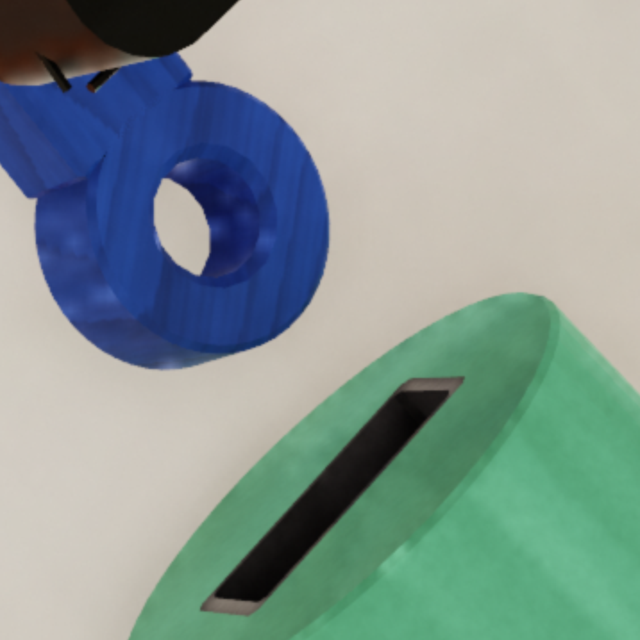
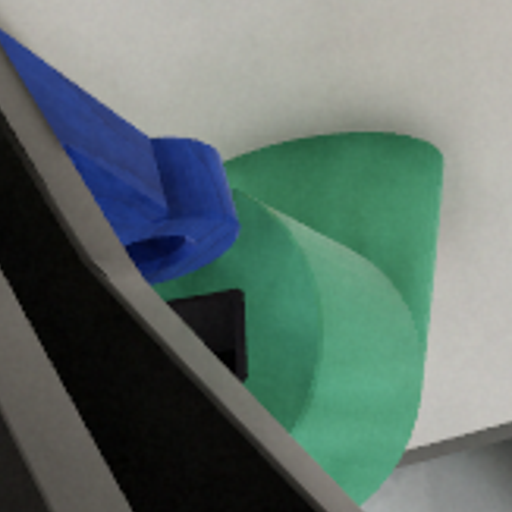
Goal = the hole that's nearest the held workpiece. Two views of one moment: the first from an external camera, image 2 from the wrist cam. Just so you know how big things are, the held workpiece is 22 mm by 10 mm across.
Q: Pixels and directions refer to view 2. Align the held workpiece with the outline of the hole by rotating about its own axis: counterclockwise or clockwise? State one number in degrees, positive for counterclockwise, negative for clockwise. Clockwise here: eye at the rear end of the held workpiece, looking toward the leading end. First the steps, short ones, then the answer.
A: Across its leading end, its midline runs from (131, 254) to (215, 222)
Matched to the hole, that would run from (130, 246) to (216, 232)
So it's rolled about 12° counterclockwise
Final answer: -12
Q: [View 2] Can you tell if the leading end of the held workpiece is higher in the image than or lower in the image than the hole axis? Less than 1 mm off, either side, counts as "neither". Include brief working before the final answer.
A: Leading end at (173, 239), hole at (152, 349)
Gap along the axis ≈ 9.9 mm
Pushed straight in, it lands at (210, 256)
Its miss has a component of 108.4 px up in the image
Scale that way ≈ 8.01 px/mm
Offset = 108.4 / 8.01 = 13.5 mm
Final answer: higher
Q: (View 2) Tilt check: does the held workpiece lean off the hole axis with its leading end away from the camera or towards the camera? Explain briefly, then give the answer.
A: If it were straight, the held workpiece would be seen about 31° from end-on
It's seen about 27° from end-on
Its rear end leans 31 - 27 = 4° towards the camera, so its leading end points away from the camera
Final answer: away
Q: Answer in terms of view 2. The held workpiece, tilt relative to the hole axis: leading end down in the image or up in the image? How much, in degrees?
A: down, 2°
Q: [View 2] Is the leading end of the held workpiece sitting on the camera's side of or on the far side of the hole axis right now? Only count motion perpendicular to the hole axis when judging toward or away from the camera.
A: camera's side
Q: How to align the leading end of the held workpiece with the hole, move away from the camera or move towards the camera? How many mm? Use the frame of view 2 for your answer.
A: away, 2.5 mm
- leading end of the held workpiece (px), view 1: (265, 331)
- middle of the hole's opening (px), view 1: (331, 494)
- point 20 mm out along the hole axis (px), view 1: (156, 315)
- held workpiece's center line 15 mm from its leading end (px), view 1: (151, 187)
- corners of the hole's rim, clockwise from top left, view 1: (398, 391), (453, 389), (260, 602), (211, 597)
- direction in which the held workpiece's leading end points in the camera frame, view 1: [0.63, 0.76, 0.16]
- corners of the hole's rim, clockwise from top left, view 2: (72, 320), (233, 294), (236, 379), (73, 401)
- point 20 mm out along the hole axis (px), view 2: (68, 321)
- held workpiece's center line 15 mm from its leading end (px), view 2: (121, 208)
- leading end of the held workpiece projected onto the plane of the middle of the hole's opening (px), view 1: (348, 417)
